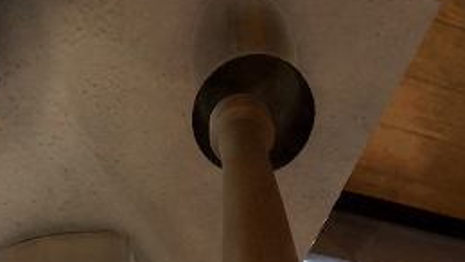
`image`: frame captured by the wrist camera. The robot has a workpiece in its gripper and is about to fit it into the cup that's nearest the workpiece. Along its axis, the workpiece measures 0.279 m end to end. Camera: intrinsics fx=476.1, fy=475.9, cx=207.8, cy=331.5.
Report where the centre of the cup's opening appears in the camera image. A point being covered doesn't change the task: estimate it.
[253, 119]

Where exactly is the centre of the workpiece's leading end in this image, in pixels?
[239, 123]

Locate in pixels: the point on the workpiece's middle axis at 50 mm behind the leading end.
[245, 164]

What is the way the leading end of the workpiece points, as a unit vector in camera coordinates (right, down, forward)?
[-0.02, -0.75, 0.66]

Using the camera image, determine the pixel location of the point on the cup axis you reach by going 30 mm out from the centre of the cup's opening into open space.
[257, 141]

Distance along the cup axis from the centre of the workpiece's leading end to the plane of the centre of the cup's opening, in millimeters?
Unclear at this size: probably 0 to 26 mm. A closer look would help.

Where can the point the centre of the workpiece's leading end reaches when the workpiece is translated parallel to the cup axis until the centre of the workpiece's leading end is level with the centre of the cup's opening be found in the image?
[239, 118]

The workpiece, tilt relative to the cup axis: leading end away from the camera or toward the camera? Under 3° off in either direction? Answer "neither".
neither

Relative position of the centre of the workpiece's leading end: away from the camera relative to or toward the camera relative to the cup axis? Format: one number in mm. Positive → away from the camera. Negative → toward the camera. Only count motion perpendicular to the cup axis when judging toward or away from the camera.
-2.9

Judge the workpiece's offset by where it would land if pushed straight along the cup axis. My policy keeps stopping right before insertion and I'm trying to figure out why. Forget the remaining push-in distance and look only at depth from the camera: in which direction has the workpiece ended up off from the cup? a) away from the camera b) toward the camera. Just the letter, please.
b

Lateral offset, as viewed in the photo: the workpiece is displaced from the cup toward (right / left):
Left

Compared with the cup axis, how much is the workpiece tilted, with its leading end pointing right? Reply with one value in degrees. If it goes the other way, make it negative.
0
